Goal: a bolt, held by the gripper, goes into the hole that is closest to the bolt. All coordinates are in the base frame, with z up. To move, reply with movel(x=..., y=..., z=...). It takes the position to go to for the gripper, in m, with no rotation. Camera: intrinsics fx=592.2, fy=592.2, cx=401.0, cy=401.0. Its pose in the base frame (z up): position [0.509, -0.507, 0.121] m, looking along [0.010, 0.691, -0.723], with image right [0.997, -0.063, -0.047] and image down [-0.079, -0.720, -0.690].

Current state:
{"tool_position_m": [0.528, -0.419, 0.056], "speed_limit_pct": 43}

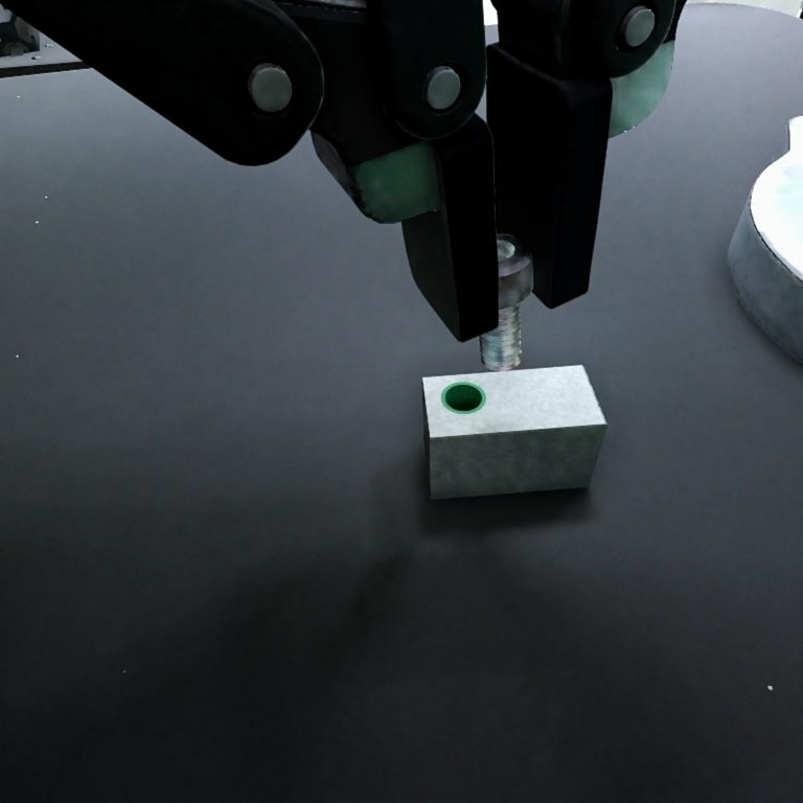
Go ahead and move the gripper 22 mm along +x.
movel(x=0.550, y=-0.419, z=0.056)
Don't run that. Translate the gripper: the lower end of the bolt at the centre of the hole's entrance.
movel(x=0.522, y=-0.412, z=0.038)
